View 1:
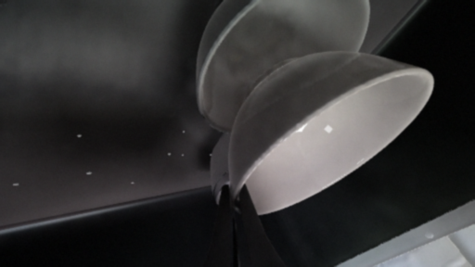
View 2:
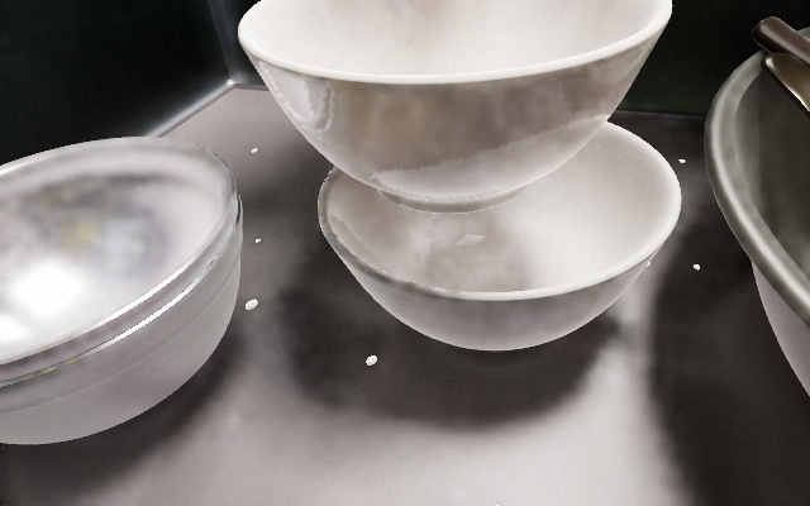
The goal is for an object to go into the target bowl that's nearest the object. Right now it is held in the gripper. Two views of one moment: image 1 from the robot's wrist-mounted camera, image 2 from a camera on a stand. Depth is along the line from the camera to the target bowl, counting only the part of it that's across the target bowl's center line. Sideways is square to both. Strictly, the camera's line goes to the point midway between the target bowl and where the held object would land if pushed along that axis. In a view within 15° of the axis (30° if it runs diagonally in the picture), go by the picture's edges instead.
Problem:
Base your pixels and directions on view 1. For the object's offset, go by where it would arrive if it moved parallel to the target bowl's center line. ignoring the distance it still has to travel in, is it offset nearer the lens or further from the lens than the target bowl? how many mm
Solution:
further from the lens, 7 mm

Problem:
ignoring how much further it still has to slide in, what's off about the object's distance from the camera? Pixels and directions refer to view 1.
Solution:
it's too far

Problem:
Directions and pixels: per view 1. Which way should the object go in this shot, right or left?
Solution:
It should go right.

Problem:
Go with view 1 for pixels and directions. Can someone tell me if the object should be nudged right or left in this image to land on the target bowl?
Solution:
It should be nudged right.

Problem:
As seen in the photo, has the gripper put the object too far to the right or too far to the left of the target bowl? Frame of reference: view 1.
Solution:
It has put it too far to the left.
